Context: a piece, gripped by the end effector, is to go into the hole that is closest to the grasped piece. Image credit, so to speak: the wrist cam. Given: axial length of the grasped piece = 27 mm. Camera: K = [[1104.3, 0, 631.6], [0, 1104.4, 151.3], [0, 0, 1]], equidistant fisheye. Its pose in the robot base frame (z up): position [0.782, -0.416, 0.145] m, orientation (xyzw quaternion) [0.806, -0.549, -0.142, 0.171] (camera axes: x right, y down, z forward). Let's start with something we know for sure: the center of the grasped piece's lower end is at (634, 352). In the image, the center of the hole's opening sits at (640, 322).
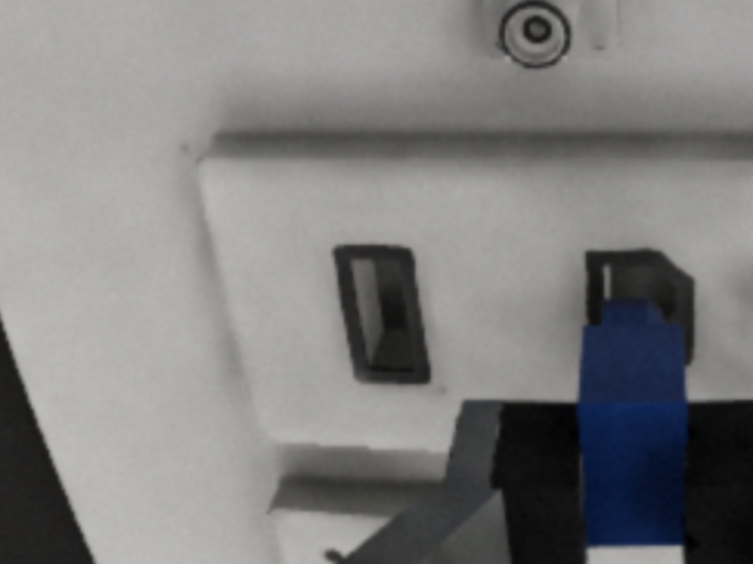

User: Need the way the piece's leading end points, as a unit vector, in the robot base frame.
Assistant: [-0.08, 0.01, -1.00]

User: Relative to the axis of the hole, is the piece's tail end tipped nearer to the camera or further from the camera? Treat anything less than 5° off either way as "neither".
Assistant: neither

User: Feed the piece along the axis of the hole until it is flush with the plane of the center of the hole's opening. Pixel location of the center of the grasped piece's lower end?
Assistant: (636, 322)

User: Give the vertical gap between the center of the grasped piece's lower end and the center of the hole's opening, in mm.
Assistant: 7.2 mm

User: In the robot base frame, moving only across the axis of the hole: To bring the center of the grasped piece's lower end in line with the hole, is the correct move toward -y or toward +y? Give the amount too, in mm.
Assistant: -y, 0.4 mm

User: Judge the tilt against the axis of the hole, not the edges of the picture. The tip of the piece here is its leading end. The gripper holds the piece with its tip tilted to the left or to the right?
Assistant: The tip is tilted to the left.

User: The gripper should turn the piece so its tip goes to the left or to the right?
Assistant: So the tip goes to the right.

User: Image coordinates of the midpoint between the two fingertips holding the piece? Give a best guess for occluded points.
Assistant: (634, 435)

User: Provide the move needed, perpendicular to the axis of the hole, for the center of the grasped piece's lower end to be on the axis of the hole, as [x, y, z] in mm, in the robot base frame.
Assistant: [0.3, -0.4, 0.0]

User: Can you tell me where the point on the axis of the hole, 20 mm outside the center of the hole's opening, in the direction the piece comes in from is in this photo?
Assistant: (634, 412)

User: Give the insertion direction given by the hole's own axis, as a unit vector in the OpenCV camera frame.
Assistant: [0.04, -0.43, 0.90]
